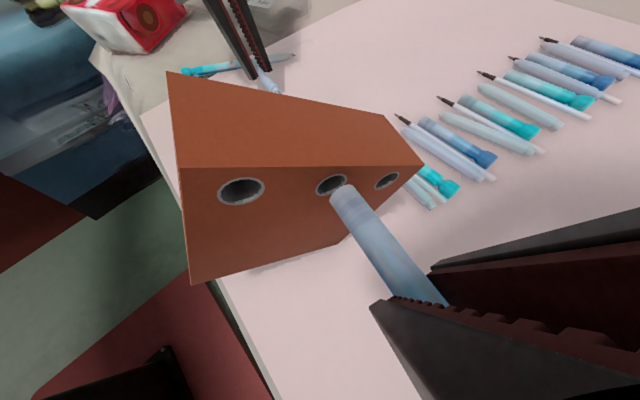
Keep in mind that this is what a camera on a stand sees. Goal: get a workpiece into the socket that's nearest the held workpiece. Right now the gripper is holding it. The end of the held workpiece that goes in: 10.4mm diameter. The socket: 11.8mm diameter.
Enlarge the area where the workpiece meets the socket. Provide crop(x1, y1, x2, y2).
crop(260, 110, 470, 320)
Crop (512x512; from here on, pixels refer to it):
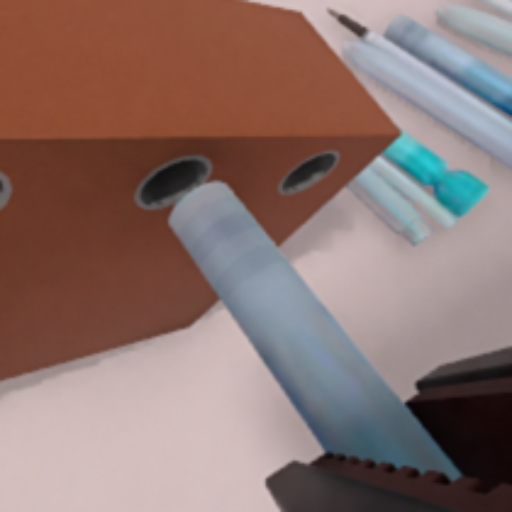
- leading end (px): (199, 206)

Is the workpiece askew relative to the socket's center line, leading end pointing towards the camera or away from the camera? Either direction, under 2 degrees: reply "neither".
away
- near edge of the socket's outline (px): (164, 167)

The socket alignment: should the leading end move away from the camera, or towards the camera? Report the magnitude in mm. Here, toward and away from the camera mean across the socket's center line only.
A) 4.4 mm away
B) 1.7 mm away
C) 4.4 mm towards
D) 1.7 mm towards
B

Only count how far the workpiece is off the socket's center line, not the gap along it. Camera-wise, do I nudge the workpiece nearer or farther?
farther
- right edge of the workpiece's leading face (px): (228, 186)
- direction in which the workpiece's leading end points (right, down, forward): [-0.48, -0.72, 0.50]
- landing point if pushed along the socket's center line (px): (180, 174)
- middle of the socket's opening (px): (173, 183)
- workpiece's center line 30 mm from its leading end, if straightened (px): (304, 397)

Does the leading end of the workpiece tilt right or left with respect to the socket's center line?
left

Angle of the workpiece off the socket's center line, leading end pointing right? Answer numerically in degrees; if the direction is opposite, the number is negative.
-7
